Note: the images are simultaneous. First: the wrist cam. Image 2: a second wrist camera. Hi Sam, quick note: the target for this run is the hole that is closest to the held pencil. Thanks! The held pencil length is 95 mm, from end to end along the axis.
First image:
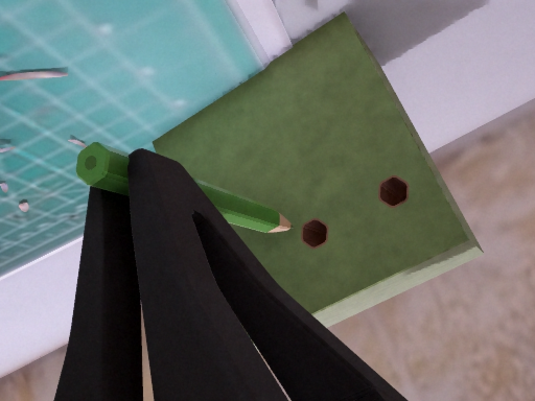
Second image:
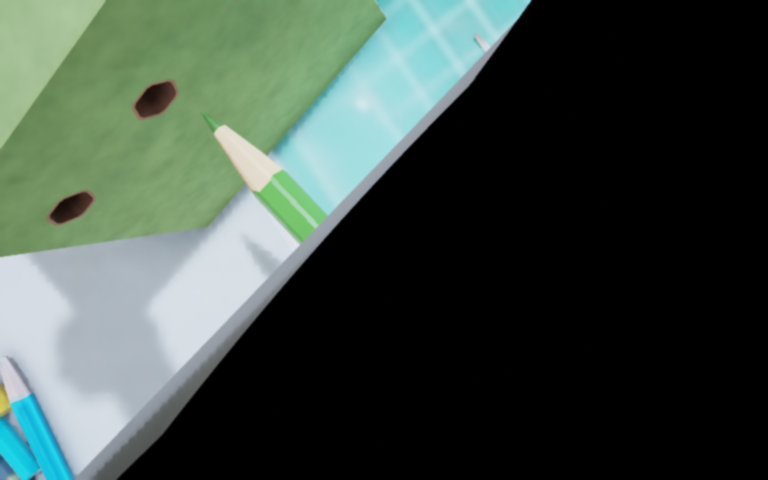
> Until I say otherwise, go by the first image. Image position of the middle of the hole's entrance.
(314, 233)

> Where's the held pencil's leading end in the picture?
(293, 227)

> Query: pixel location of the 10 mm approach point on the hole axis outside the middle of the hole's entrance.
(303, 229)

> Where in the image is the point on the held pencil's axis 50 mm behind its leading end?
(217, 203)

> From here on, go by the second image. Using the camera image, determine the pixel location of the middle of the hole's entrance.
(156, 99)

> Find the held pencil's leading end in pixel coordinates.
(202, 111)

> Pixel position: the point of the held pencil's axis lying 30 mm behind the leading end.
(306, 221)

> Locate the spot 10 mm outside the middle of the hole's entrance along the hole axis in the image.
(191, 136)

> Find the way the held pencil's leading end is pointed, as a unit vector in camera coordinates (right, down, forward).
[-0.69, -0.72, 0.07]

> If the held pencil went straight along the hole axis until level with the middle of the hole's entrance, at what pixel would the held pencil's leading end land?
(178, 87)

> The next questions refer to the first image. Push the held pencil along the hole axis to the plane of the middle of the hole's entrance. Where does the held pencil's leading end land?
(300, 230)

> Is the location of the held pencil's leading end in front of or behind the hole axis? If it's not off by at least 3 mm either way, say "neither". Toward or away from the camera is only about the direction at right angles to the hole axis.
Behind

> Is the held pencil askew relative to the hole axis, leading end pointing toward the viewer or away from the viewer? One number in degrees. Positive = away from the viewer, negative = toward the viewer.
1

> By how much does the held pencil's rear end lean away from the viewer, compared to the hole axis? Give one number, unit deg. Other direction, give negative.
-1

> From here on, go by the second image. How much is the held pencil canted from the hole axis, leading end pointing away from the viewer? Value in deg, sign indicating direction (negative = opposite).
0

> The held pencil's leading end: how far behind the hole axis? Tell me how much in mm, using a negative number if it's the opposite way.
1.8

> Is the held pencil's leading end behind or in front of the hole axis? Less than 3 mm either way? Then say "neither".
neither
